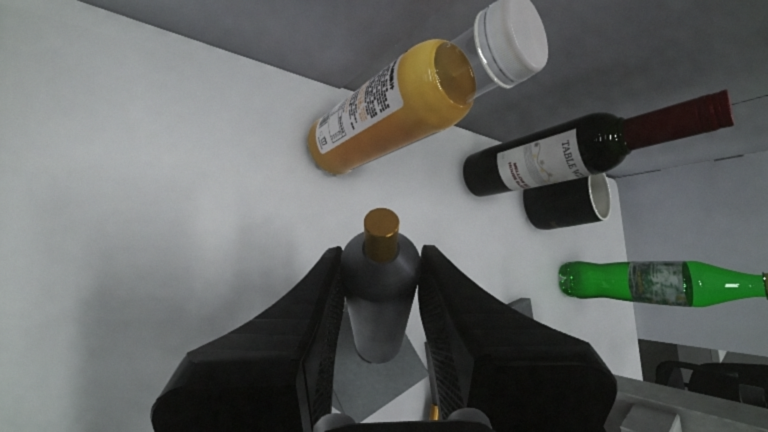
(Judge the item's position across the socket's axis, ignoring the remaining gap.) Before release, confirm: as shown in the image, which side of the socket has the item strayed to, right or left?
Right
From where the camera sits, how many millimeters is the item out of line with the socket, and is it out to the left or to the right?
1.5 mm, to the right
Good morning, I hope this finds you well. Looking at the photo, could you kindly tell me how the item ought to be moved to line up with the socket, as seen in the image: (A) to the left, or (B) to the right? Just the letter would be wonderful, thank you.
A
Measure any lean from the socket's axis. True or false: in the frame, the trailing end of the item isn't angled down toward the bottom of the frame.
True
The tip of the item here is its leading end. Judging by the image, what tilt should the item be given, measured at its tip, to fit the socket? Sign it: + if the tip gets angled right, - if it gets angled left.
-2°
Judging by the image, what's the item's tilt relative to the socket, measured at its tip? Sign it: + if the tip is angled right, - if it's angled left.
2°
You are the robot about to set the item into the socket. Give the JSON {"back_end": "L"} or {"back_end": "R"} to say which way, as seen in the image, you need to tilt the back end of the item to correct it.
{"back_end": "R"}
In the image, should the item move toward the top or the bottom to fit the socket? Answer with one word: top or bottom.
top
